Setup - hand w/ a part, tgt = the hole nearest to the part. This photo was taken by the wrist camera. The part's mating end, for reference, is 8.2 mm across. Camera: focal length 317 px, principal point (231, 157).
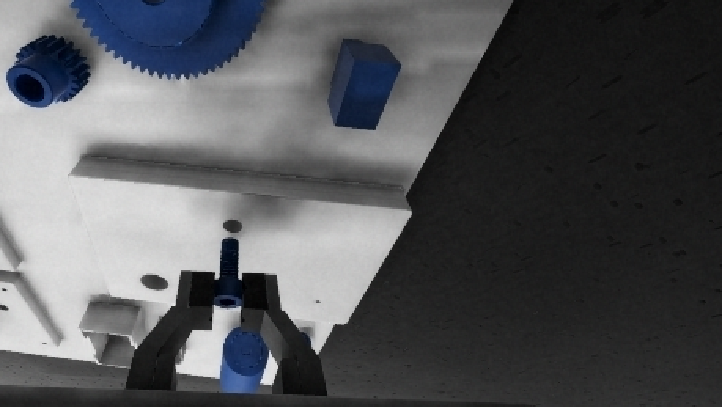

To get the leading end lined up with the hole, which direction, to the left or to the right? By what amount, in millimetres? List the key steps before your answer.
Leading end at (230, 241), hole at (232, 226)
Gap along the axis ≈ 3.9 mm
Pushed straight in, it lands at (230, 235)
Its miss has a component of 0.7 px to the left
Scale that way ≈ 2.09 px/mm
Offset = 0.7 / 2.09 = 0.3 mm
Final answer: right, 0.3 mm
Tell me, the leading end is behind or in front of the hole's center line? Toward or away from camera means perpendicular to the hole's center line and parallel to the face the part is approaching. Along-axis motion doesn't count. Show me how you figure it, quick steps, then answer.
Leading end at (230, 241), hole at (232, 226)
Gap along the axis ≈ 3.9 mm
Pushed straight in, it lands at (230, 235)
Its miss has a component of 9.0 px away from the viewer
Scale that way ≈ 1.34 px/mm
Offset = 9.0 / 1.34 = 6.7 mm
Final answer: behind
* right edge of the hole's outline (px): (242, 227)
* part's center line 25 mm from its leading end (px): (228, 294)
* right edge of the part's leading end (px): (238, 242)
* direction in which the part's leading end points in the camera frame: [0.03, -0.68, 0.74]
